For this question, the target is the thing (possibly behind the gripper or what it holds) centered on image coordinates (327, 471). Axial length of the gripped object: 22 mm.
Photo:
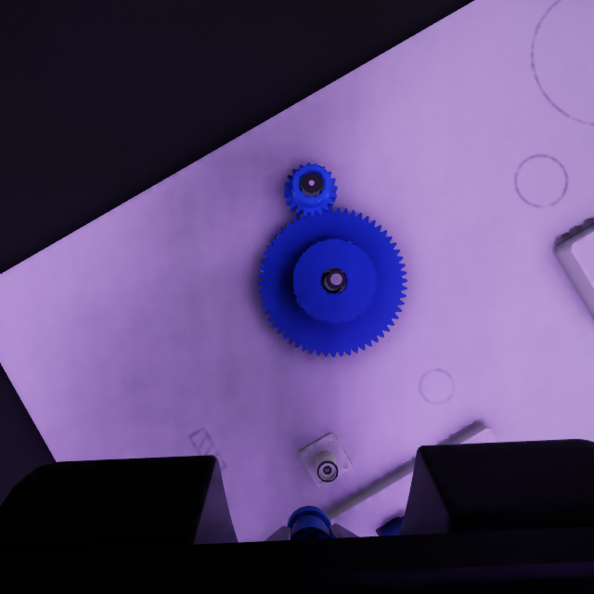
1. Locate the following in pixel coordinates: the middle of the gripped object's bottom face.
(309, 527)
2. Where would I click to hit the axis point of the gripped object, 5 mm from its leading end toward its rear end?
(309, 534)
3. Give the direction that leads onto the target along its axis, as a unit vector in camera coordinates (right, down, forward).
[0.00, 0.03, 1.00]
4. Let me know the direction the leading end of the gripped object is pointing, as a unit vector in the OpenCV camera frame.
[0.00, 0.03, 1.00]
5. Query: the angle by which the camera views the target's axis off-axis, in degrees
19
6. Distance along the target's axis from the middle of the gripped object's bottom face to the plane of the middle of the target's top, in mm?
33.4 mm
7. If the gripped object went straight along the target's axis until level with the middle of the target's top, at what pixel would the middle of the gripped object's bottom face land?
(307, 489)
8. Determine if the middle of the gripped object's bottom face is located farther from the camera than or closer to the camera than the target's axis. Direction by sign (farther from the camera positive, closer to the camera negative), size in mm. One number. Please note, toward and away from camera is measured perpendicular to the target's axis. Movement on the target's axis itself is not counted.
6.1
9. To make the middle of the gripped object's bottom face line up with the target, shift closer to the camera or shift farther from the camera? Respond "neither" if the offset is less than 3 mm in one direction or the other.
Closer
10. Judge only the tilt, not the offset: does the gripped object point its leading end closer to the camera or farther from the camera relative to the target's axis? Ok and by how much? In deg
0 deg
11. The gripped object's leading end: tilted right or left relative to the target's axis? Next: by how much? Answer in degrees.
0 deg
